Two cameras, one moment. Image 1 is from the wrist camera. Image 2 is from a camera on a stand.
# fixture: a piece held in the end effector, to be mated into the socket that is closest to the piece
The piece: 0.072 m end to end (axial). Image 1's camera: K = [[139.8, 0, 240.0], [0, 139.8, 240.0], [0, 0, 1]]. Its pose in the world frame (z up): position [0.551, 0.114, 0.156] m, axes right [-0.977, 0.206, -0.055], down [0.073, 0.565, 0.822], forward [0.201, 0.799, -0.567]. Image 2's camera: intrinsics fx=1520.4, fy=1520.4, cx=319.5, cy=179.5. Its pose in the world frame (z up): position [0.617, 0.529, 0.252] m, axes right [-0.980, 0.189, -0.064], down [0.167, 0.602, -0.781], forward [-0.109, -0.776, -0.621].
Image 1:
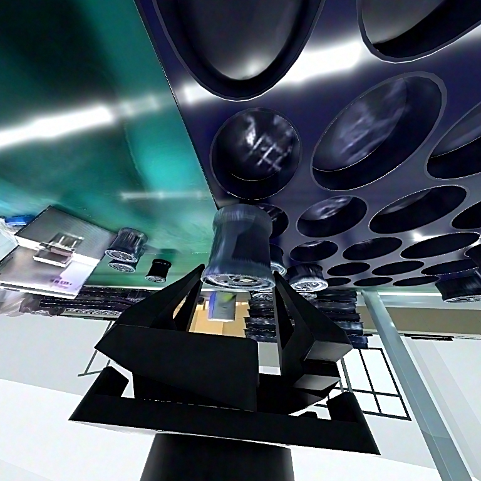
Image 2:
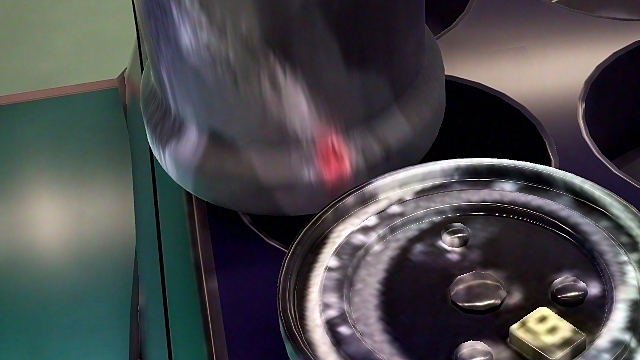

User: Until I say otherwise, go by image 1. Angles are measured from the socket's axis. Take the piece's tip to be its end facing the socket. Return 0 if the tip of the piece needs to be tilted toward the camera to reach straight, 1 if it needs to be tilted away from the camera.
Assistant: 1
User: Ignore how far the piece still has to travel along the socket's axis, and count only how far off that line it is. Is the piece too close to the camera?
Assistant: Yes.
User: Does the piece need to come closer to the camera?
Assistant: No.
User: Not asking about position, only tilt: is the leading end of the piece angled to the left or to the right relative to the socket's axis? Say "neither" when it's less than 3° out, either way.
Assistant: neither
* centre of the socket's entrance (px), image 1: (259, 225)
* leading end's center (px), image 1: (242, 223)
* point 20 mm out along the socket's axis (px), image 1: (259, 237)
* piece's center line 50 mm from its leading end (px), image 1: (239, 262)
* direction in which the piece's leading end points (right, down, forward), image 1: [0.07, -0.88, 0.47]
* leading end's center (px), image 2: (295, 110)
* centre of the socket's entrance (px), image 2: (391, 163)
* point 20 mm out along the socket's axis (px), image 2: (388, 93)
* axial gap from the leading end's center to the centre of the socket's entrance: 8.3 mm
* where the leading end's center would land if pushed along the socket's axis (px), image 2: (298, 137)
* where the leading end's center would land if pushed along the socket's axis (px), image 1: (242, 218)
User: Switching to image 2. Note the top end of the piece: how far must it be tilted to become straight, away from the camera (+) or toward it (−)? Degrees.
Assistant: 6°
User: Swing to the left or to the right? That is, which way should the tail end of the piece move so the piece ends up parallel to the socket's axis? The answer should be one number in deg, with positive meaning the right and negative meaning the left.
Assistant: +1
